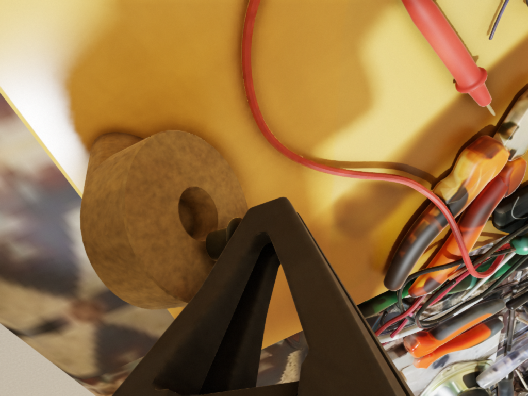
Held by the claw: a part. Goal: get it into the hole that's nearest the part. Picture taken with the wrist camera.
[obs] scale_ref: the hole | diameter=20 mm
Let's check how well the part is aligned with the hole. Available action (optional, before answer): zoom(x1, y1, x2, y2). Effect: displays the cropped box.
zoom(100, 140, 300, 340)
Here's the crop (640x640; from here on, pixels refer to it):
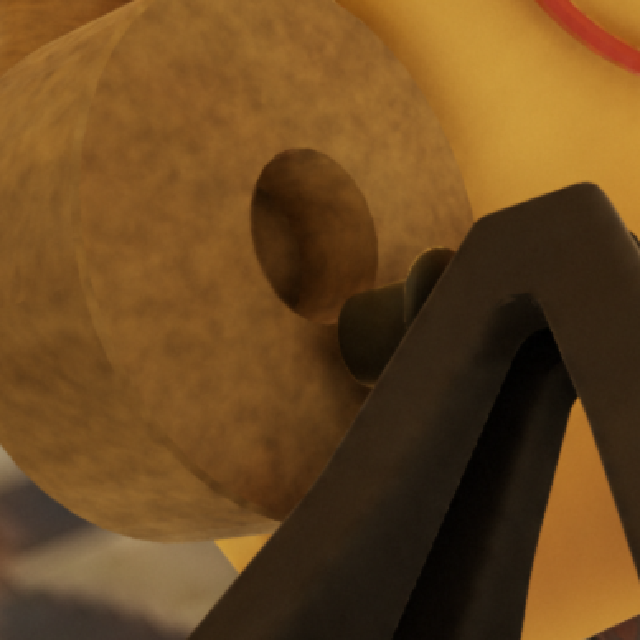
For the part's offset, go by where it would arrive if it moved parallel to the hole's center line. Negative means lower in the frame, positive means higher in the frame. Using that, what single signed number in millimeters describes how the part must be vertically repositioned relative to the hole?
+13 mm
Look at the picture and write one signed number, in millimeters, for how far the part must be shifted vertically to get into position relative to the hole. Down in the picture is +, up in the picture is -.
-13 mm
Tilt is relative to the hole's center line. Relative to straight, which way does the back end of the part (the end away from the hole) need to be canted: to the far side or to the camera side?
Camera side
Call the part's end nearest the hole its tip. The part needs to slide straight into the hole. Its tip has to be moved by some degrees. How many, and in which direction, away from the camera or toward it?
6 degrees, away from the camera.
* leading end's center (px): [364, 340]
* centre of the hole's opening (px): [317, 235]
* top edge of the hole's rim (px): [295, 147]
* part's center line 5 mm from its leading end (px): [402, 332]
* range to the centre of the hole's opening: 13.5 cm
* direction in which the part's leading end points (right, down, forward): [-0.87, 0.24, 0.44]
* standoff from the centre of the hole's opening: 3 mm
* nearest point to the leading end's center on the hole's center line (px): [340, 228]
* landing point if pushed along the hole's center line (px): [341, 346]
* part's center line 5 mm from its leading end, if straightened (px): [399, 332]
